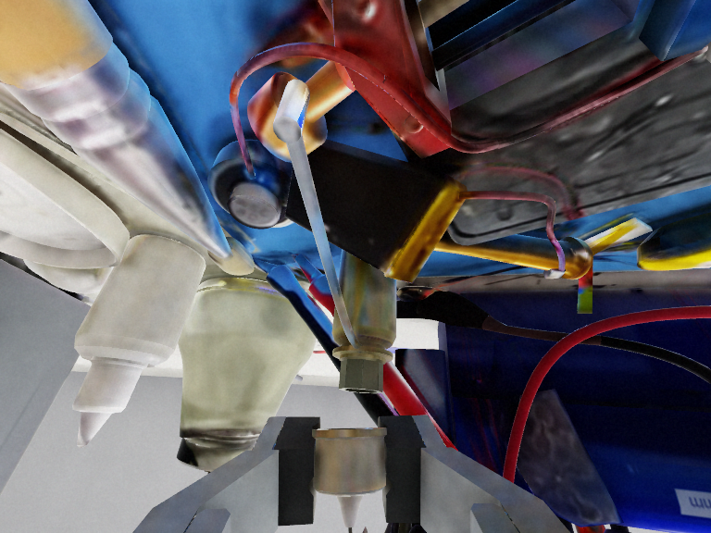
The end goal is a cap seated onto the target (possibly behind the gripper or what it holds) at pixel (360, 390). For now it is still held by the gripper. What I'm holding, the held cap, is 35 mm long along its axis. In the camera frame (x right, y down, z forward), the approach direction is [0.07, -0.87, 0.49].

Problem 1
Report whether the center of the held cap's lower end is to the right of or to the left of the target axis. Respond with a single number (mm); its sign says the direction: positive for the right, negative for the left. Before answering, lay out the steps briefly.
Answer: Leading end at (349, 428), target at (360, 390)
Gap along the axis ≈ 10.1 mm
Pushed straight on, it lands at (352, 387)
Its miss has a component of 8.3 px to the left
Scale that way ≈ 3.36 px/mm
Offset = 8.3 / 3.36 = 2.5 mm
Answer: -2.5
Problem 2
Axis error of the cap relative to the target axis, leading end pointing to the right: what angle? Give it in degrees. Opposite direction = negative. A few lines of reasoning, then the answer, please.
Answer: Leading end at (349, 428)
20 mm back along its center line: (349, 530)
If it were straight, that would be at (341, 529)
The difference has a component of 8.0 px to the right
At about 4.37 px/mm, that's 8.0 / 4.37 = 1.8 mm
Its back end leans asin(1.8 / 20) = 5° that way, so its leading end points to the left
Answer: -5
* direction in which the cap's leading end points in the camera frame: [-0.02, -0.87, 0.50]
